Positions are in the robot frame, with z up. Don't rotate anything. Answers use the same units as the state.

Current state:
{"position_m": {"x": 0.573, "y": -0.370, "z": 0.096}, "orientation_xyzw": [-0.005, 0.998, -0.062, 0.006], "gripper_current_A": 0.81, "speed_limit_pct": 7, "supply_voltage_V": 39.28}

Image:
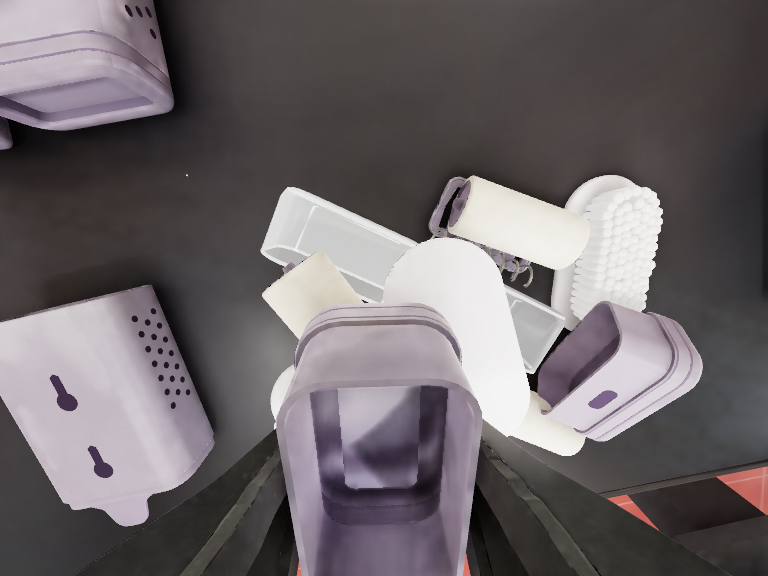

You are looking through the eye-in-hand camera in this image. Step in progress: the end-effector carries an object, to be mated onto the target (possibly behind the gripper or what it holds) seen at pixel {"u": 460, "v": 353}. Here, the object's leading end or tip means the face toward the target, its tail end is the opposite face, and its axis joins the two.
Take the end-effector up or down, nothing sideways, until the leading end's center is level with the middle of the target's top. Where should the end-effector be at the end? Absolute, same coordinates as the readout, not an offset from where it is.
{"x": 0.573, "y": -0.370, "z": 0.069}
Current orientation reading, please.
[-0.005, 0.998, -0.062, 0.006]
